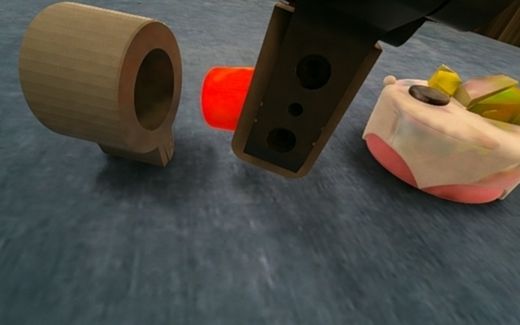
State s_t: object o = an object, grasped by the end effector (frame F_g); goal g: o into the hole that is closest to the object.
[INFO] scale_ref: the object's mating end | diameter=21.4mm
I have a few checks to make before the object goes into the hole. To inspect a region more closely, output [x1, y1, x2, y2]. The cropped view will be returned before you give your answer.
[80, 0, 260, 180]
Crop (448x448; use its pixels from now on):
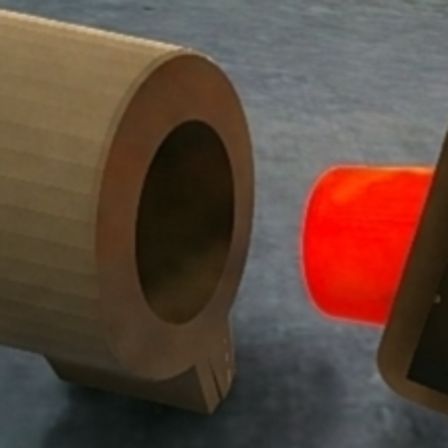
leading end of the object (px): (323, 243)
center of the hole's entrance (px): (191, 226)
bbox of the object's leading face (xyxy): [296, 167, 345, 314]
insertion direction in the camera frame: [-0.97, -0.22, 0.05]
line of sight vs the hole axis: 64°
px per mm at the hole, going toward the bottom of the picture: 7.9
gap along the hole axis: 16.6 mm
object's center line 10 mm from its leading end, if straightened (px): (397, 259)
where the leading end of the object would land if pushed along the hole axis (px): (202, 216)

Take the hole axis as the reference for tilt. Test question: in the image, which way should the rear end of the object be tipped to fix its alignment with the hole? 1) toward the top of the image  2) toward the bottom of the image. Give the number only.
2

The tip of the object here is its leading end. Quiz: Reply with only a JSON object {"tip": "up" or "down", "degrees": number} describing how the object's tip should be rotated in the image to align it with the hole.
{"tip": "up", "degrees": 7}

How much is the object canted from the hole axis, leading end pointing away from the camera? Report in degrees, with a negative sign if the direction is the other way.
4

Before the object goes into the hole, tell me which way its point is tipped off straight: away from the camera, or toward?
Away

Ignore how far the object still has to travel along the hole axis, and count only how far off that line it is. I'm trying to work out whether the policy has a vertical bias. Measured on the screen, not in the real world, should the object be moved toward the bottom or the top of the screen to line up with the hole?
Bottom

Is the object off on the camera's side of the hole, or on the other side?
the other side

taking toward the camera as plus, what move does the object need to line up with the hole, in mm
+2.7 mm
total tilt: 8°
